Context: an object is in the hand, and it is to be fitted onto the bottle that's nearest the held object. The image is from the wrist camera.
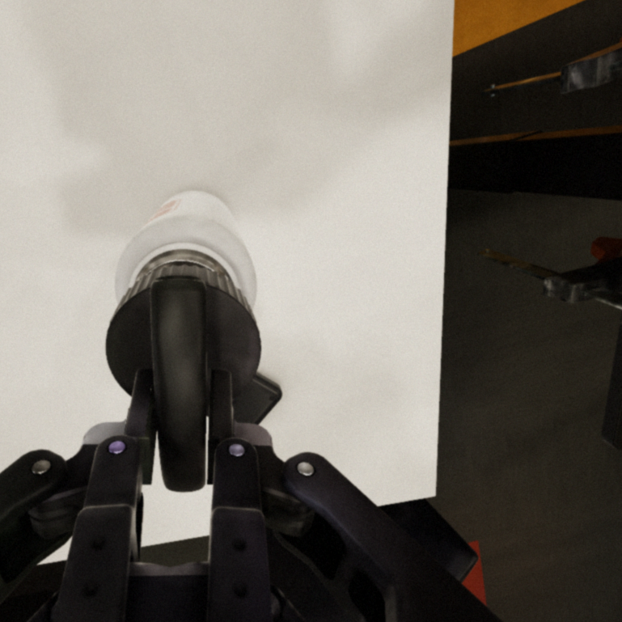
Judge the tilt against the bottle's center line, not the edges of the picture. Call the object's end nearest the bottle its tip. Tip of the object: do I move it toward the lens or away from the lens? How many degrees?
Away from the lens, 4°

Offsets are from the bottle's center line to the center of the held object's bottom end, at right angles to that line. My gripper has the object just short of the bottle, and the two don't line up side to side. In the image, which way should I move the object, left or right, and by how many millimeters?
Left, 2.8 mm

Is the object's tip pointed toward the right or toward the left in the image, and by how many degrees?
Toward the left, 2°

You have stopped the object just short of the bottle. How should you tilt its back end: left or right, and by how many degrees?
Left, 2°

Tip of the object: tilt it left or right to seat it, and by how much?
Right by 2°
